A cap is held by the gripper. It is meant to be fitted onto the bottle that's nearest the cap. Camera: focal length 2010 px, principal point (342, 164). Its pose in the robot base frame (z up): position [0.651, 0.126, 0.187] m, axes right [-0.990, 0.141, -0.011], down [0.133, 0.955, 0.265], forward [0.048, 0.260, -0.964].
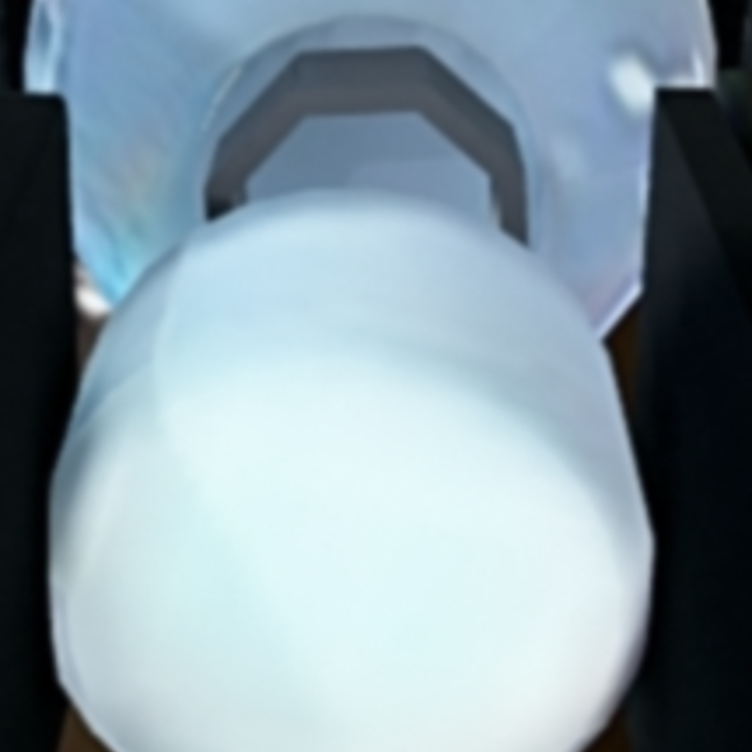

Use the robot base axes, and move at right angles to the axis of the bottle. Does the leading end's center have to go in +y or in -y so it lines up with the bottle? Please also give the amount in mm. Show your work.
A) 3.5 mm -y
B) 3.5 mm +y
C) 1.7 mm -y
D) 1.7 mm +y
Move right ≈ 0.8 mm, along [-0.99, 0.15, 0.00]
Move away from the camera ≈ -1.8 mm, along [0.15, 0.99, 0.00]
y: 0.8 × 0.15 + -1.8 × 0.99 = -1.7 mm
=> C
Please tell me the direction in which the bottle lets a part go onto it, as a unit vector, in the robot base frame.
[0.00, 0.00, -1.00]
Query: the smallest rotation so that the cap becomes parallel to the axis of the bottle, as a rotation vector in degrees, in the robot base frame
[4, -1, 0]
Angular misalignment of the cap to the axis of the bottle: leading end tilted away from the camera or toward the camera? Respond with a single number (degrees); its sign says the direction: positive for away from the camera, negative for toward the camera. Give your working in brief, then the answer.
Leading end at (349, 441)
10 mm back along its center line: (344, 573)
If it were straight, that would be at (347, 553)
The difference has a component of 20.2 px away from the camera
At about 25.6 px/mm, that's 20.2 / 25.6 = 0.8 mm
Its rear end leans asin(0.8 / 10) = 5° that way, so its leading end points toward the camera
=> -5
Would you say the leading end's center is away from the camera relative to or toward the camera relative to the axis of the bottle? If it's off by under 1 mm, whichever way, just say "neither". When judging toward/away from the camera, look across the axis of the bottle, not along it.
away
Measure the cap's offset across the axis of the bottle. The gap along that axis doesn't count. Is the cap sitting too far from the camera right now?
Yes
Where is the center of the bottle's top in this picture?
(368, 245)
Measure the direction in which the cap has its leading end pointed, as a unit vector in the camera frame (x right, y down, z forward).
[0.02, -0.34, 0.94]
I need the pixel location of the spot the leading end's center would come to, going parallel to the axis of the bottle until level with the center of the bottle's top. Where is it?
(352, 279)
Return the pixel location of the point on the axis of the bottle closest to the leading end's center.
(368, 400)
